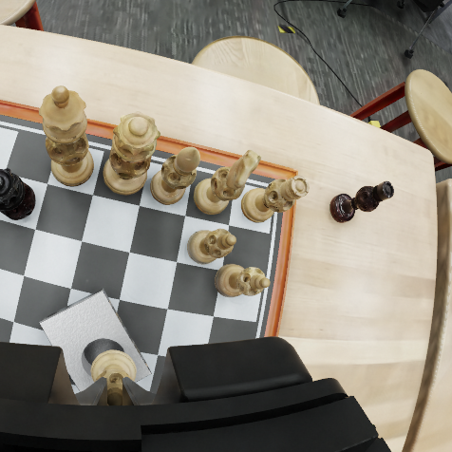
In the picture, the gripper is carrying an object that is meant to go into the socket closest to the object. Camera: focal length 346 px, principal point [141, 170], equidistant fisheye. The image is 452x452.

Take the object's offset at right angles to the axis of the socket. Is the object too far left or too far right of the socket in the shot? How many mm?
Right, 6.0 mm

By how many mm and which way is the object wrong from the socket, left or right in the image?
6.0 mm right

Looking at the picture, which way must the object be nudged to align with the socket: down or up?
Up

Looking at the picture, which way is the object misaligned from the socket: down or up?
Down

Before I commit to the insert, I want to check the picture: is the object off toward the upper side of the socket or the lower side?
It's off toward the lower side in the picture.

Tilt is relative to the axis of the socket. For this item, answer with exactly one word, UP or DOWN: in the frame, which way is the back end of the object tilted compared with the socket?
UP

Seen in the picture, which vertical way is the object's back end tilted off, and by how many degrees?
Up, 4°

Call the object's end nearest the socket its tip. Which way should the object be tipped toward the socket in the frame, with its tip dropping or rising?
rising
